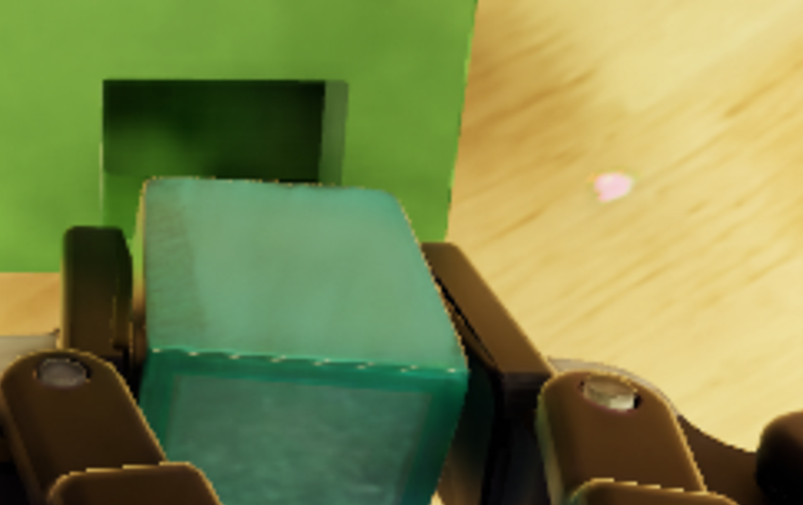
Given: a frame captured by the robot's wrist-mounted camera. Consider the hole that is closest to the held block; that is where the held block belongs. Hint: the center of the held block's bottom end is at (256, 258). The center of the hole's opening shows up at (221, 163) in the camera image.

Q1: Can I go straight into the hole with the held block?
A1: Not yet. Swing the held block's back end 5 degrees to the near side, pivoting on its leading end. Turn it 5 degrees counterclockwise, as seen from its back end. Shift the held block 3 mm left and 2 mm to the near side. Then slide it straight in.
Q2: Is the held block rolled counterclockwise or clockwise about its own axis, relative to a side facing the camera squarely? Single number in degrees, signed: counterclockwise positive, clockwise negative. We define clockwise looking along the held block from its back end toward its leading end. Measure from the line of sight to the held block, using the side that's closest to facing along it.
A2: -16
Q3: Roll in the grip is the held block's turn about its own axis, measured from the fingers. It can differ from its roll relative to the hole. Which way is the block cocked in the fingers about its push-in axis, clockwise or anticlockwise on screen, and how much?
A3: clockwise, 2°
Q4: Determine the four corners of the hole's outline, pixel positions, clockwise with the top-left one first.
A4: (100, 77), (351, 80), (336, 244), (100, 240)
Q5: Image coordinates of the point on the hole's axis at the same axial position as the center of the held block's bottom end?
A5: (233, 248)
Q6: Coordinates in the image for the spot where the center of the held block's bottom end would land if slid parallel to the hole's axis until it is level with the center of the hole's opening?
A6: (242, 173)
